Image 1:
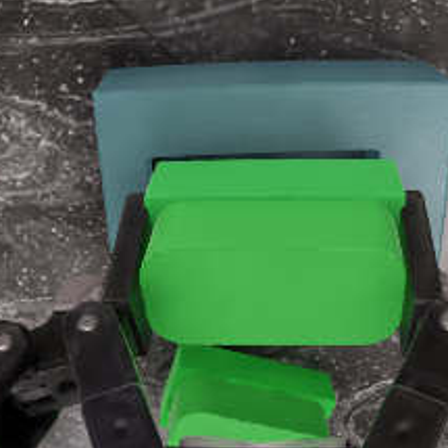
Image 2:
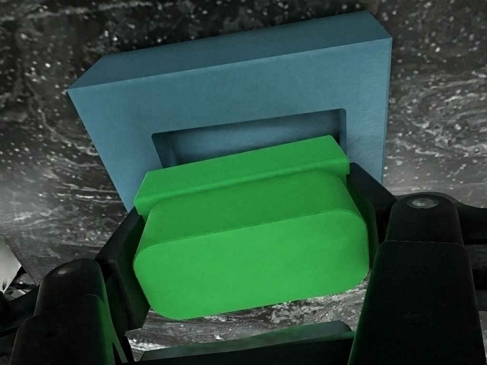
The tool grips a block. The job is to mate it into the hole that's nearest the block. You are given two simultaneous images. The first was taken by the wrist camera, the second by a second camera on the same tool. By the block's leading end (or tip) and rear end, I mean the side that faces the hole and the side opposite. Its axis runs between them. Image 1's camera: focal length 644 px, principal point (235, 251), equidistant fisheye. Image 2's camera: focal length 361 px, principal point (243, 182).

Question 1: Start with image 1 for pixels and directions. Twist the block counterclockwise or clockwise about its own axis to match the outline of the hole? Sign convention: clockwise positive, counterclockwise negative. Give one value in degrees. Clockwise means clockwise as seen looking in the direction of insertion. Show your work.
Across its leading end, its midline runs from (162, 211) to (391, 209)
Matched to the hole, that would run from (162, 209) to (391, 212)
So it's rolled about 1° counterclockwise
=> +1
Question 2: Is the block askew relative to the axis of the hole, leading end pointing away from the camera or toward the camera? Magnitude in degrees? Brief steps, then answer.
Leading end at (276, 210)
30 mm back along its center line: (273, 277)
If it were straight, that would be at (289, 262)
The difference has a component of 12.3 px away from the camera
At about 3.76 px/mm, that's 12.3 / 3.76 = 3.3 mm
Its rear end leans asin(3.3 / 30) = 6° that way, so its leading end points toward the camera
=> 6° toward
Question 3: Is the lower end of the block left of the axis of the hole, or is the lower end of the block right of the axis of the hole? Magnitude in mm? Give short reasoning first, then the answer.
Leading end at (276, 210), hole at (264, 210)
Gap along the axis ≈ 10.9 mm
Pushed straight in, it lands at (273, 195)
Its miss has a component of 11.2 px right
Scale that way ≈ 3.45 px/mm
Offset = 11.2 / 3.45 = 3.2 mm
=> 3.2 mm right
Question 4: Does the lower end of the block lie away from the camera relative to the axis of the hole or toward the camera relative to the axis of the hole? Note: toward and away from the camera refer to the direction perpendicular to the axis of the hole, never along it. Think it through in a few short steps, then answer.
Image 1: leading end at (276, 210), hole at (264, 210)
Image 2: leading end at (246, 193), hole at (252, 163)
Let g be the gap along the axis, d the offset away from image 1's camera, and s the offset to the right in image 1
s ≈ 3.2 mm
In image 1 it looks 0.7 mm out along the axis: 0.41 g + 0.91 d - 0.02 s = 0.7
In image 2 it looks 10.3 mm out along the axis: 0.57 g - 0.75 d + 0.33 s = 10.3
Solving: g = 10.9 mm, d = -4.1 mm
=> toward
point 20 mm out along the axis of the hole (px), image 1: (271, 240)
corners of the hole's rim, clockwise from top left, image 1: (144, 157), (380, 149), (373, 258), (155, 268)
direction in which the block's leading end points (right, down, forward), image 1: [0.08, -0.57, 0.82]
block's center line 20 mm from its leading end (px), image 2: (249, 226)
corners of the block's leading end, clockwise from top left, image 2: (144, 171), (332, 133), (339, 212), (172, 243)
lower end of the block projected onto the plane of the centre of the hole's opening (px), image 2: (248, 174)
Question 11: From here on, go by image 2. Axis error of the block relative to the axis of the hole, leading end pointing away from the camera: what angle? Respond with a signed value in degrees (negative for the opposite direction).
+9
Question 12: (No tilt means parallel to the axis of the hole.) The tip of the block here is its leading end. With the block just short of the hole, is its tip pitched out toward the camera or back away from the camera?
Back away from the camera
